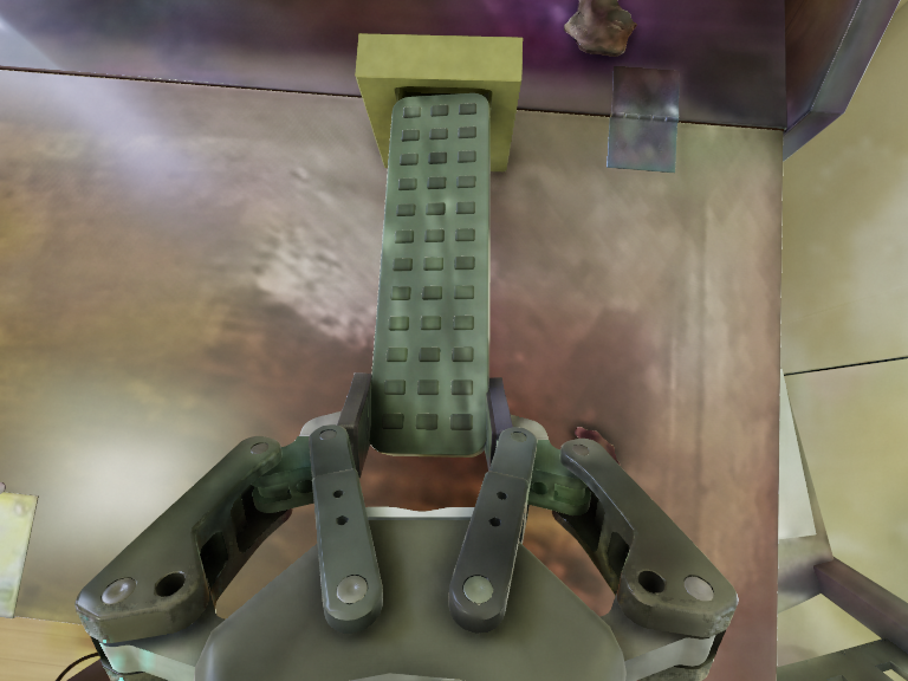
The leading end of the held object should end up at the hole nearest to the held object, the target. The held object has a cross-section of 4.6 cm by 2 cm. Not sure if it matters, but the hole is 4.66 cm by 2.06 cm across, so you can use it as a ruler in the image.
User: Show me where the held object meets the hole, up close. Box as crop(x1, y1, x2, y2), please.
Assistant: crop(230, 0, 710, 480)
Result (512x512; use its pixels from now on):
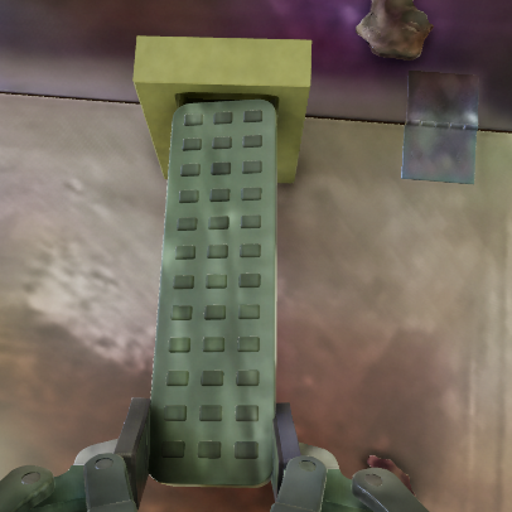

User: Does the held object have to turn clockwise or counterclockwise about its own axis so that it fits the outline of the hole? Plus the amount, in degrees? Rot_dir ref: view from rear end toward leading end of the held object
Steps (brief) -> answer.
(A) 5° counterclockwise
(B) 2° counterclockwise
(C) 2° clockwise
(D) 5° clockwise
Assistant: Across its leading end, its midline runs from (184, 117) to (269, 112)
Matched to the hole, that would run from (183, 114) to (269, 115)
So it's rolled about 5° counterclockwise
So: D

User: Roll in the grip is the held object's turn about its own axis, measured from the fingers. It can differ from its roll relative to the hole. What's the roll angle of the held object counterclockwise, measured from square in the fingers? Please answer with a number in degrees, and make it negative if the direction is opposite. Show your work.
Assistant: Across its leading end, its midline runs from (184, 117) to (269, 112)
Square in the fingers, that would run from (183, 113) to (269, 117)
So it's rolled about 8° counterclockwise
So: 8

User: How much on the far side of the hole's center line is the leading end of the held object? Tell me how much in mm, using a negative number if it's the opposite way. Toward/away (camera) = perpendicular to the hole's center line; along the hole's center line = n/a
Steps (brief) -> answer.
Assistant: Leading end at (226, 115), hole at (227, 108)
Gap along the axis ≈ 3.1 mm
Pushed straight in, it lands at (226, 109)
Its miss has a component of 0.3 px away from the camera
Scale that way ≈ 1.45 px/mm
Offset = 0.3 / 1.45 = 0.2 mm
So: 0.2

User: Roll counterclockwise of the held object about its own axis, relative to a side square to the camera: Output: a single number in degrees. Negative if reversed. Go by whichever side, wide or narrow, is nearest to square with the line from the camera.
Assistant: 9

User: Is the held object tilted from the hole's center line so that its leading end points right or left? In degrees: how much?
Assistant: left, 1°

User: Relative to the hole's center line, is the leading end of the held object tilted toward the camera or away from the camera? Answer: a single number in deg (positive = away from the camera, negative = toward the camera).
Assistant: 8

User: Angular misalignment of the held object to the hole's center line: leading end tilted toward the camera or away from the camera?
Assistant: away

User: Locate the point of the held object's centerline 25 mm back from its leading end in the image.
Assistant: (224, 161)

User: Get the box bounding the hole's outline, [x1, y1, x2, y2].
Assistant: [173, 91, 280, 124]

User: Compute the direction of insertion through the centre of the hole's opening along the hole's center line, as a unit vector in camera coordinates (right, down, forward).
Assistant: [0.05, -0.99, 0.17]

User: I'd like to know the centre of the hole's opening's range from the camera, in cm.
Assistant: 25.7 cm

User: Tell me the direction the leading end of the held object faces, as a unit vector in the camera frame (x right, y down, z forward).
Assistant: [0.02, -0.96, 0.29]

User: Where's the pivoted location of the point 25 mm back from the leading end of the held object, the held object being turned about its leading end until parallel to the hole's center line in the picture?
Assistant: (223, 165)
